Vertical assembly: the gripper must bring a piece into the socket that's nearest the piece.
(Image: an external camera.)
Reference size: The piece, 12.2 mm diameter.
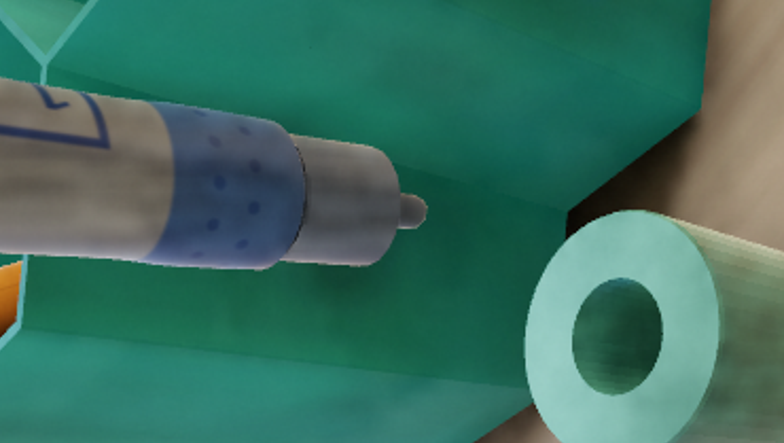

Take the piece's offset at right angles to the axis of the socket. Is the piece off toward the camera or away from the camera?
toward the camera

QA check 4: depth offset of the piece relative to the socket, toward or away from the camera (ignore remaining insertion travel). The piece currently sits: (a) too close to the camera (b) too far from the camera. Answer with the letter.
a

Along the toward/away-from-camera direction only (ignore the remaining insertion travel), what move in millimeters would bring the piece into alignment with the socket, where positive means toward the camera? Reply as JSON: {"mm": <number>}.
{"mm": -3.7}

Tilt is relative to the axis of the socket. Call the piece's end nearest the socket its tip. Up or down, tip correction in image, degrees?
Down 6°

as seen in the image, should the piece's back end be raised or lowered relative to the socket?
it should be raised.

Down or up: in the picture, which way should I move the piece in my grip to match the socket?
down

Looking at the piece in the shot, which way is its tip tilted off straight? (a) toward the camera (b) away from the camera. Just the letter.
a

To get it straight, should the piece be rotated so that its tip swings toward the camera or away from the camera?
Away from the camera
